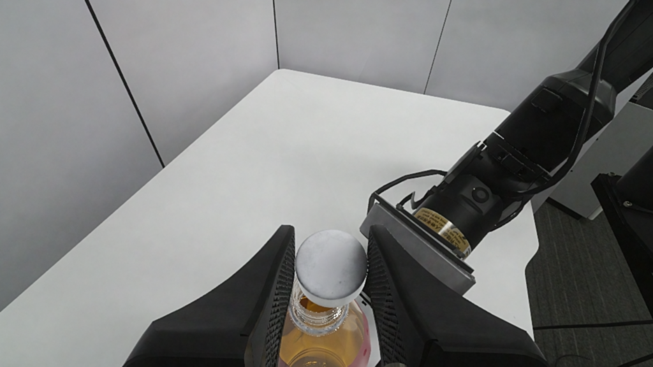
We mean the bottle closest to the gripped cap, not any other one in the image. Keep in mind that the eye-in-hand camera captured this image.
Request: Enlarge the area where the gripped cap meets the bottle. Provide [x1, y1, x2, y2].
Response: [260, 200, 420, 360]
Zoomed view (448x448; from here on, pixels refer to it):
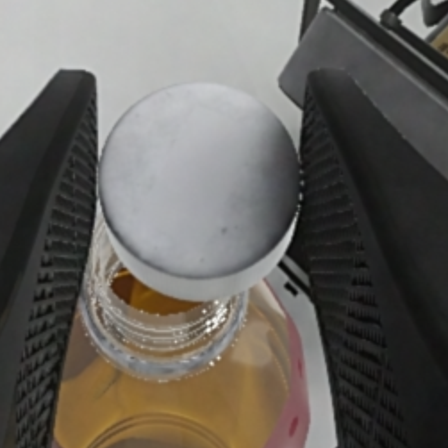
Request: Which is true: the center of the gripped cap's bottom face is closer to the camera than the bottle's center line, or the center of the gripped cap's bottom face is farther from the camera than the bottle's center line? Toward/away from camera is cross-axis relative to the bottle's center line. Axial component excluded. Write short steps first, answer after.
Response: Lower end at (199, 201), bottle at (163, 249)
Gap along the axis ≈ 12.2 mm
Pushed straight on, it lands at (196, 238)
Its miss has a component of 13.5 px farther from the camera
Scale that way ≈ 5.68 px/mm
Offset = 13.5 / 5.68 = 2.4 mm
Answer: Farther
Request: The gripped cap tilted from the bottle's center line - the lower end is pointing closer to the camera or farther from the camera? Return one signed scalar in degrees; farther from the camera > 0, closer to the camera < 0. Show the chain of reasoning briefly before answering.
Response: If it were straight, the gripped cap would be seen about 29° from end-on
It's seen about 20° from end-on
Its back end leans 29 - 20 = 9° closer to the camera, so its lower end points farther from the camera
Answer: 9
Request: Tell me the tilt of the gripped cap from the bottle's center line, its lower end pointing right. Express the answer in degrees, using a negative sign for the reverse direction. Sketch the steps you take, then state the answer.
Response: Lower end at (199, 201)
10 mm back along its center line: (199, 176)
If it were straight, that would be at (202, 167)
The difference has a component of 3.2 px left
At about 6.74 px/mm, that's 3.2 / 6.74 = 0.5 mm
Its back end leans asin(0.5 / 10) = 3° that way, so its lower end points right
Answer: 3
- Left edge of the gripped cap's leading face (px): (104, 197)
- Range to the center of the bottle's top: 14.8 cm
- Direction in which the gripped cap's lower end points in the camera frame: [0.02, 0.60, 0.80]
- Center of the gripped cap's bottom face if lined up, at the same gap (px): (164, 213)
